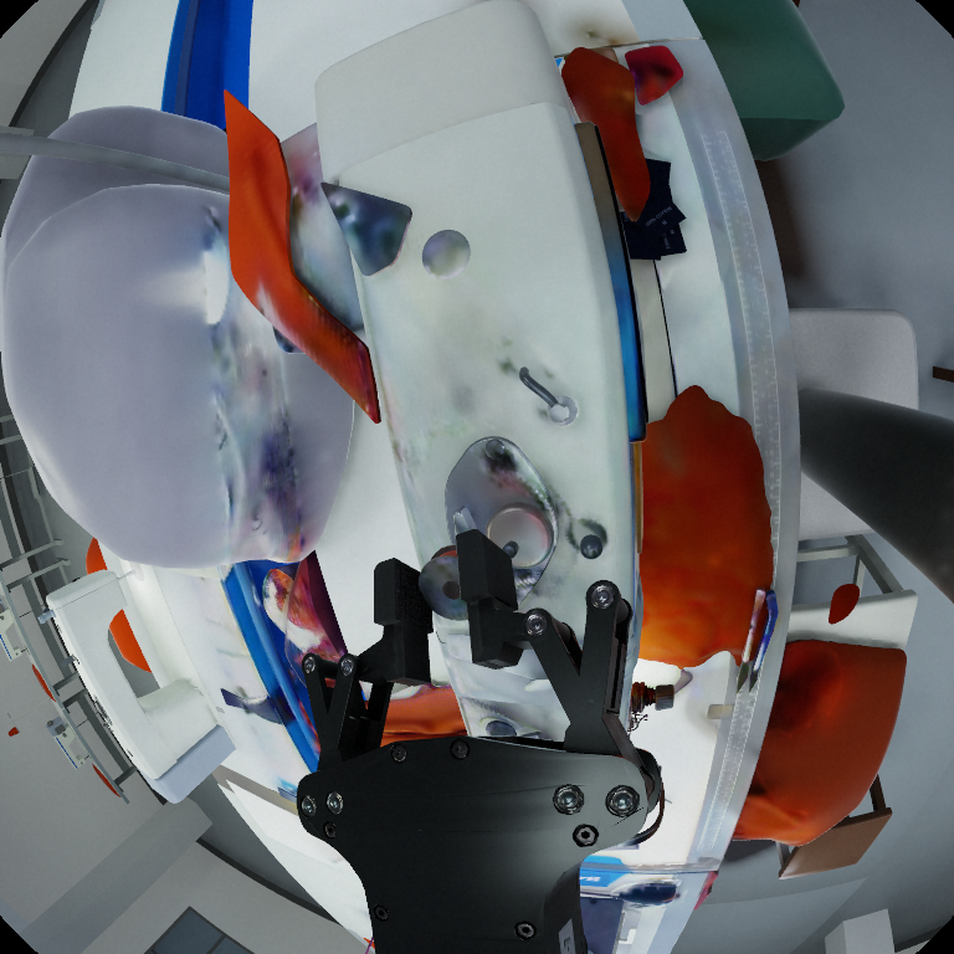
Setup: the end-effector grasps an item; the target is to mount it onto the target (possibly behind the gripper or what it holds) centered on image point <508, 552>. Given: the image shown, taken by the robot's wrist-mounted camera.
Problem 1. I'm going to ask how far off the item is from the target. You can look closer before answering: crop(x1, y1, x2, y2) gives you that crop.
crop(350, 490, 520, 660)
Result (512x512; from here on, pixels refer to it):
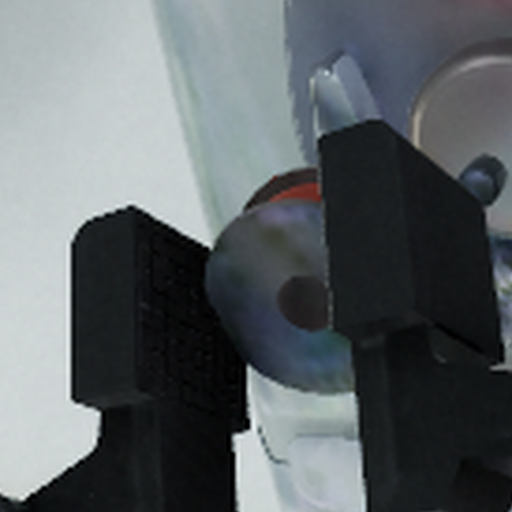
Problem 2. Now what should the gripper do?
Swing the item's tail end 4° left, pivoting on its leading end. Shift the item 5 mm right and 7 mm down in the image. Then slide it straight on.
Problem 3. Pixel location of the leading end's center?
(336, 260)
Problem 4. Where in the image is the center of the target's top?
(476, 189)
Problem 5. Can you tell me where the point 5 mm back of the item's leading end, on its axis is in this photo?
(322, 284)
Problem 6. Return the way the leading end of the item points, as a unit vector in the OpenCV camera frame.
[0.25, -0.28, 0.93]
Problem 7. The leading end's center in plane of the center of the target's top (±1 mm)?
No
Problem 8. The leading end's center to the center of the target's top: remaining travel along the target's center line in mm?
35 mm
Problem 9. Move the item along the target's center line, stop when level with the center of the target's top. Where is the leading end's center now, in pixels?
(437, 132)
